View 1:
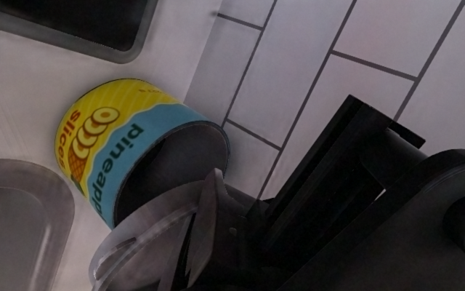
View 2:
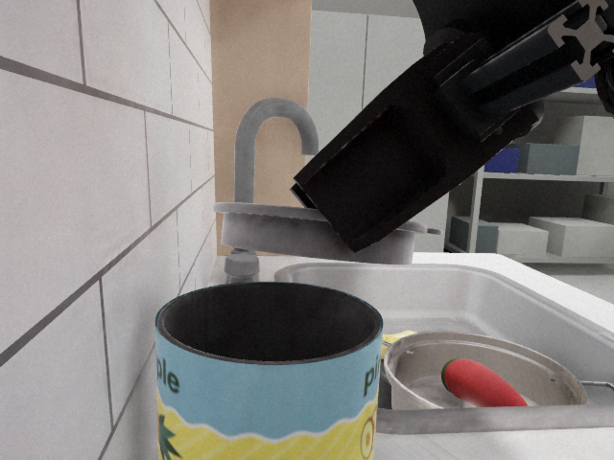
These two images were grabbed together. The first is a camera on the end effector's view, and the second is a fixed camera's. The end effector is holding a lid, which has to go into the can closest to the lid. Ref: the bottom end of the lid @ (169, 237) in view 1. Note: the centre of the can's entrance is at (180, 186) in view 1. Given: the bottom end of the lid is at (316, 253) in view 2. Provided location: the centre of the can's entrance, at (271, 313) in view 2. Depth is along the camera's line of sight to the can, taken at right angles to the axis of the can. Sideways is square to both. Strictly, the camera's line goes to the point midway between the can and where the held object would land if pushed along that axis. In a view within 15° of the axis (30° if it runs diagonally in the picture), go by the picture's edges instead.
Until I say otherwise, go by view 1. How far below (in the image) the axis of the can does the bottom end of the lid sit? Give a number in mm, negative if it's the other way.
17.8
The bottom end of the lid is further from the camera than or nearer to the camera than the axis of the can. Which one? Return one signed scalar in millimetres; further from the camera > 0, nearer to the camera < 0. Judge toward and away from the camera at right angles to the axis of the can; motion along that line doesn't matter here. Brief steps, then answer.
View 1: leading end at (169, 237), can at (180, 186)
View 2: leading end at (316, 253), can at (271, 313)
Let g be the gap along the axis, d the offset away from view 1's camera, and s the offset downward in view 1
s ≈ 17.8 mm
In view 1 it looks 9.4 mm out along the axis: 0.83 g + 0.55 d - 0.04 s = 9.4
In view 2 it looks 13.4 mm across the axis (right is positive): -0.84 d + 0.54 s = 13.4
Solving: g = 15.2 mm, d = -4.5 mm
Answer: -4.5
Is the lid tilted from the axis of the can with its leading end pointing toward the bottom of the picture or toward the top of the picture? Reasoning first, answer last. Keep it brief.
Leading end at (169, 237)
10 mm back along its center line: (182, 258)
If it were straight, that would be at (185, 254)
The difference has a component of 5.6 px toward the bottom of the picture
At about 2.9 px/mm, that's 5.6 / 2.9 = 1.9 mm
Its rear end leans asin(1.9 / 10) = 11° that way, so its leading end points toward the top of the picture
Answer: up
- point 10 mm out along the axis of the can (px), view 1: (195, 199)
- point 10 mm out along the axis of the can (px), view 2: (272, 280)
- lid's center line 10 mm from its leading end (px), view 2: (319, 221)
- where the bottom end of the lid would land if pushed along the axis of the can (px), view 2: (314, 299)
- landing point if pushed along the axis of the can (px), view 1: (145, 214)
